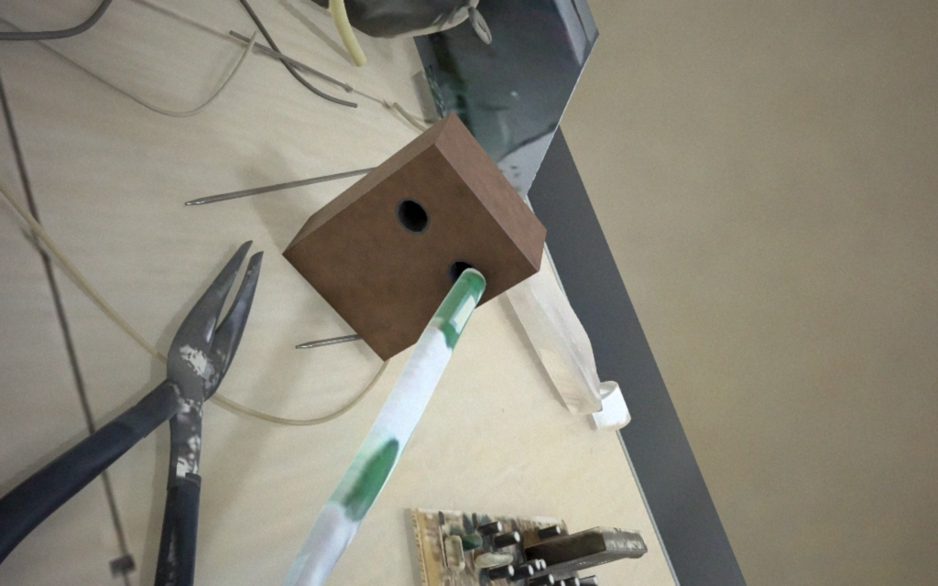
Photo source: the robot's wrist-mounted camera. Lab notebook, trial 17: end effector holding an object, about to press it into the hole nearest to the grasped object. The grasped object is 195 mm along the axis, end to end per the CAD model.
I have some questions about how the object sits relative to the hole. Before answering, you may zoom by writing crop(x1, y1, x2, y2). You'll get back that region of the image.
crop(420, 230, 530, 340)
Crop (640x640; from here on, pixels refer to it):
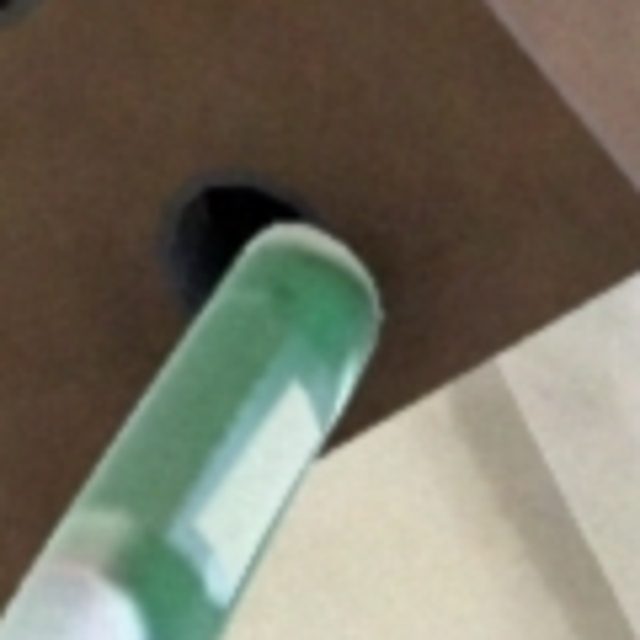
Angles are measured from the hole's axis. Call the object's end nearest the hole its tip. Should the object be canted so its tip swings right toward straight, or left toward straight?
Left
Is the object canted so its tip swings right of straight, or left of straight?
Right
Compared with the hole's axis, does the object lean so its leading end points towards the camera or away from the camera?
towards
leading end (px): (313, 293)
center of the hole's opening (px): (252, 270)
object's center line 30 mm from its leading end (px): (154, 572)
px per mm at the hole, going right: 15.3
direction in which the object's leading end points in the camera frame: [0.32, -0.57, 0.76]
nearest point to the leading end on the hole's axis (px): (247, 287)
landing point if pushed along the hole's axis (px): (318, 276)
